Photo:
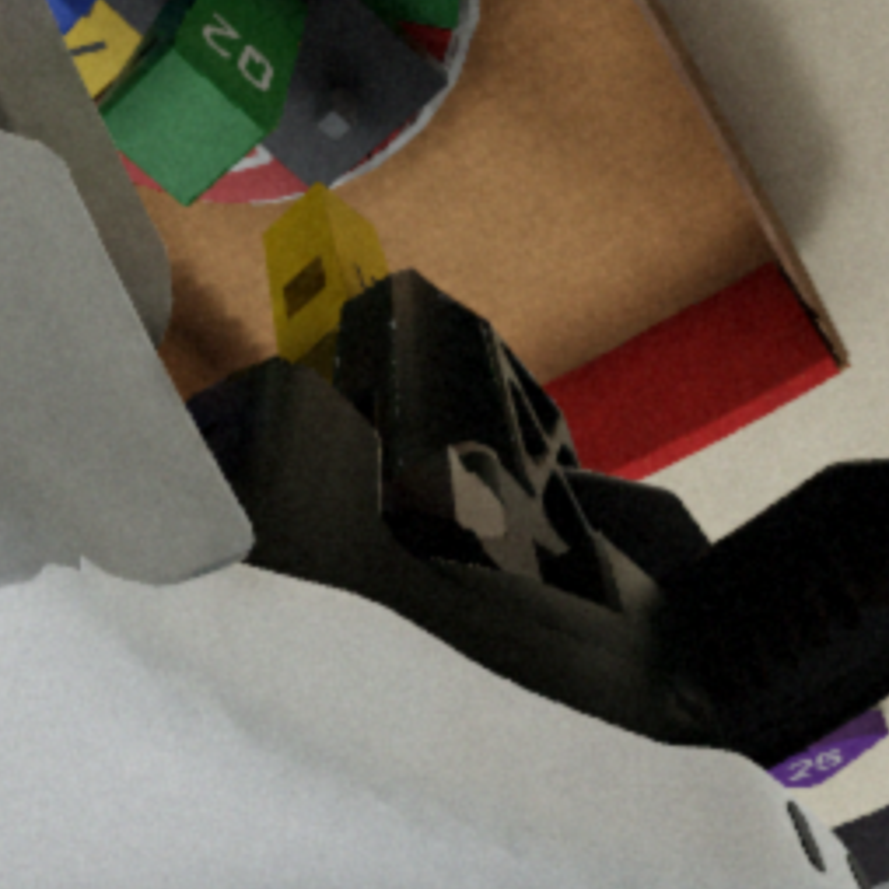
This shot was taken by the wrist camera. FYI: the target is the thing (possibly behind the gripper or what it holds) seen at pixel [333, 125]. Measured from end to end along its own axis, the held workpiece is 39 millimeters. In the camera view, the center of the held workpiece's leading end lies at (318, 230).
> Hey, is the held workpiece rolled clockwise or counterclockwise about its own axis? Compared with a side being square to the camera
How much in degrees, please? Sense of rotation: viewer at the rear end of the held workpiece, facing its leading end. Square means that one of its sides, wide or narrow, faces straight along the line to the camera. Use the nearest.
counterclockwise, 35 degrees
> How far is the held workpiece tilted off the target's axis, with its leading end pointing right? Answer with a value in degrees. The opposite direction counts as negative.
-10
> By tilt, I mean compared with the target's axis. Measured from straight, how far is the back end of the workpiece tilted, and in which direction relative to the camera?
5°, toward the camera
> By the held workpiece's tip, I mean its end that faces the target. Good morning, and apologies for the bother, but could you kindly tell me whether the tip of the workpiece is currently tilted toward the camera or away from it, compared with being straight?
Away
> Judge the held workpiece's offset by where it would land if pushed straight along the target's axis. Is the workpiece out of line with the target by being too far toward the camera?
No
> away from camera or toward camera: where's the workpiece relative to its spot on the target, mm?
away from camera, 2.9 mm
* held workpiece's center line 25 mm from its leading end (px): (337, 309)
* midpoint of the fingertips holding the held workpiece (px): (359, 327)
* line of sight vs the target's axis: 27 degrees
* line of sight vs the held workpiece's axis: 30 degrees
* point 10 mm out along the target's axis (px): (330, 148)
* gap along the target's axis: 35.7 mm
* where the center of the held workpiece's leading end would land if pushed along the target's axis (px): (331, 138)
